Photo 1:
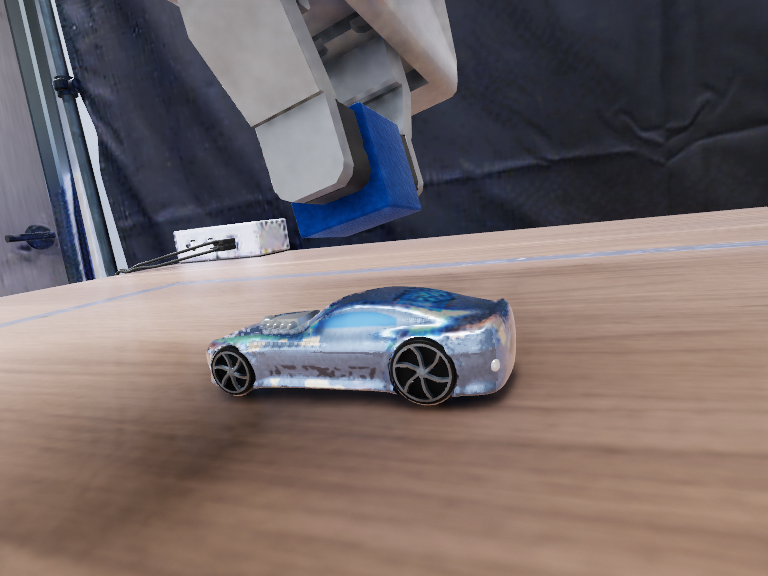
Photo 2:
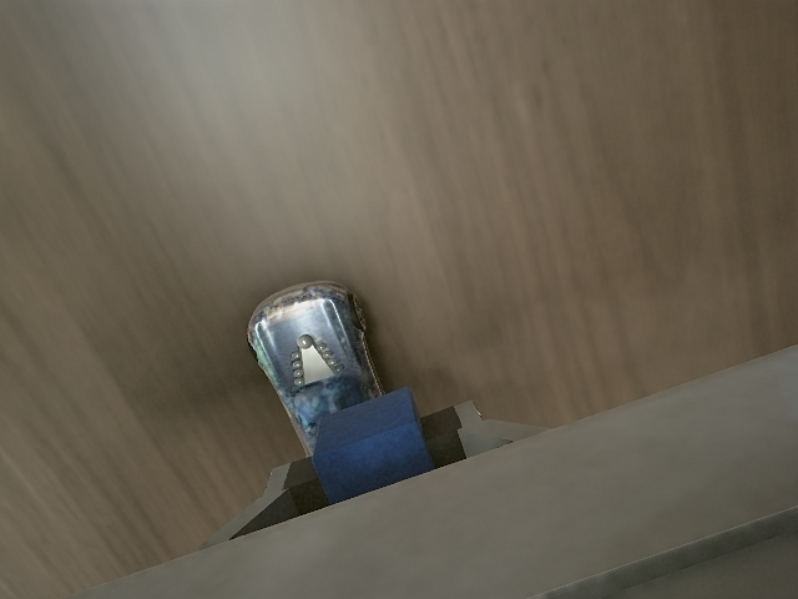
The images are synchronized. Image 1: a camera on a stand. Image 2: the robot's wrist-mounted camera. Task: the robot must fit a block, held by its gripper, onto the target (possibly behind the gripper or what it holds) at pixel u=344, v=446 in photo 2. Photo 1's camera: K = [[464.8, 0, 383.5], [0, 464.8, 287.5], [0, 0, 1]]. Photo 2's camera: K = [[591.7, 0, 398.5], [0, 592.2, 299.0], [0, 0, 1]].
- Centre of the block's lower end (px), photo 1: (365, 223)
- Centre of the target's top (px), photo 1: (382, 290)
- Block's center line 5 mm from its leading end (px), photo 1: (359, 205)
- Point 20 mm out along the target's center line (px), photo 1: (371, 203)
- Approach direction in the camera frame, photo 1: [0.12, 0.98, 0.16]
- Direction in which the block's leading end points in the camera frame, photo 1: [0.28, 0.96, 0.01]
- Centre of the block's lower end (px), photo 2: (380, 443)
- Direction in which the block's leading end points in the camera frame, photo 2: [-0.05, -0.18, 0.98]
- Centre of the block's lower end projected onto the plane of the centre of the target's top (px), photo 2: (379, 410)
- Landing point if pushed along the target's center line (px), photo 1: (372, 281)

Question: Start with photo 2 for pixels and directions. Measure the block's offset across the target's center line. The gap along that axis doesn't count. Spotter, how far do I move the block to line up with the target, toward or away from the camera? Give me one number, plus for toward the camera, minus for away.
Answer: -12.9 mm

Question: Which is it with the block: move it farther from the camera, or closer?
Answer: Move it farther from the camera, 12.9 mm.

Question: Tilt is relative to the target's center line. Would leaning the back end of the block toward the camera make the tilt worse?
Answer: Yes

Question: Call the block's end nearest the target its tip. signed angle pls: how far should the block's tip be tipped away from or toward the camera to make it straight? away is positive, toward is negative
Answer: -13.0°

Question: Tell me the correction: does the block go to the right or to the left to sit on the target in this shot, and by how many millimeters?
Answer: To the left, 10.2 millimeters

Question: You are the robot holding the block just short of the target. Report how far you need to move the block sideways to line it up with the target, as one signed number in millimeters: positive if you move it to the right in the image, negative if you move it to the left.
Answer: -10.2 mm

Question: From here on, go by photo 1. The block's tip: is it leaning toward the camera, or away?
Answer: toward

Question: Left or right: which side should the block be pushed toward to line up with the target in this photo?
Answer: right

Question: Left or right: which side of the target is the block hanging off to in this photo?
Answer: left
